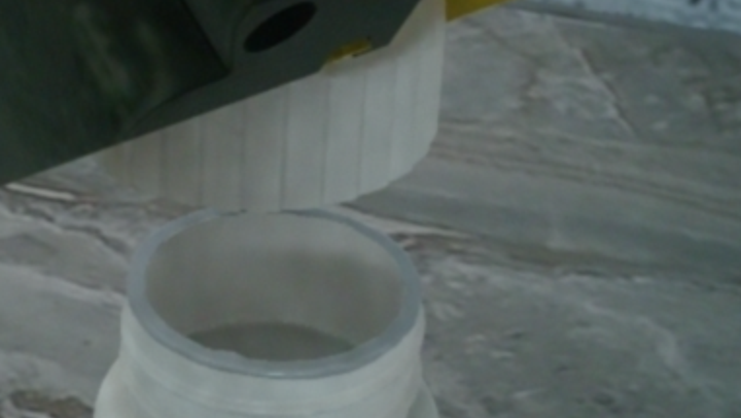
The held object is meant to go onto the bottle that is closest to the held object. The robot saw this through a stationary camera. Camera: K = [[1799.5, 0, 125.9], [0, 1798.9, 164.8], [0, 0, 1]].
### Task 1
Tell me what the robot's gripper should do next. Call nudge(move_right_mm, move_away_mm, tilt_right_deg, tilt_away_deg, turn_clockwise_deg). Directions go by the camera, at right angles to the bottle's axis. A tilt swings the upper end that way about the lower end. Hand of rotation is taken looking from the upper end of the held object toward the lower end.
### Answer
nudge(3.5, 0.2, 0, 1, 0)
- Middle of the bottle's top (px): (273, 279)
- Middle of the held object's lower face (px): (251, 110)
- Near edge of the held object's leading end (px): (245, 212)
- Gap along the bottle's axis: 23.3 mm
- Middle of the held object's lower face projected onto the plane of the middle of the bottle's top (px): (244, 279)
